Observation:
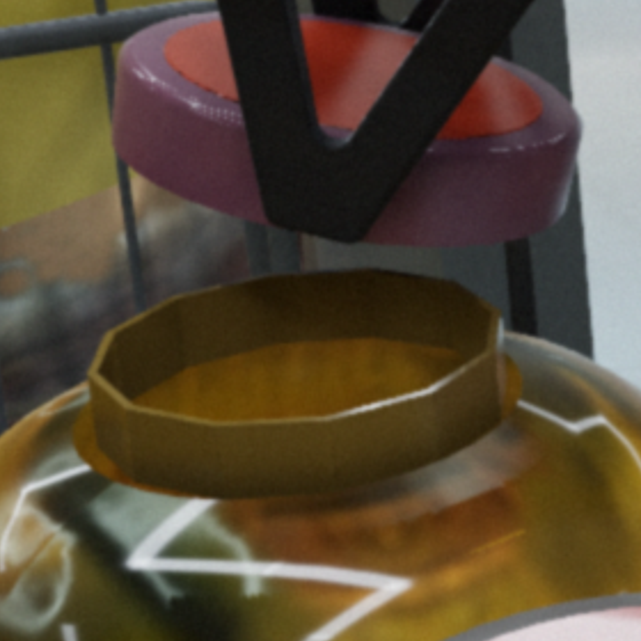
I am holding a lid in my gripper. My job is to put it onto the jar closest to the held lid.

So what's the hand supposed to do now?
Tilt the lid's rear end 14° to the left, pivoting on its bottom. Shift the lid 9.6 mm to the left and 33.5 mm toward the viewer. Then slide it straight on.
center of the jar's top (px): (296, 342)
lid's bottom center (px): (340, 166)
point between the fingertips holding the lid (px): (343, 167)
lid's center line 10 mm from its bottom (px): (350, 105)
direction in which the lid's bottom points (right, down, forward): [-0.18, 0.93, 0.33]
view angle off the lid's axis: 73°
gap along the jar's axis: 15.7 mm
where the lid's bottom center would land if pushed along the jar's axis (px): (350, 259)
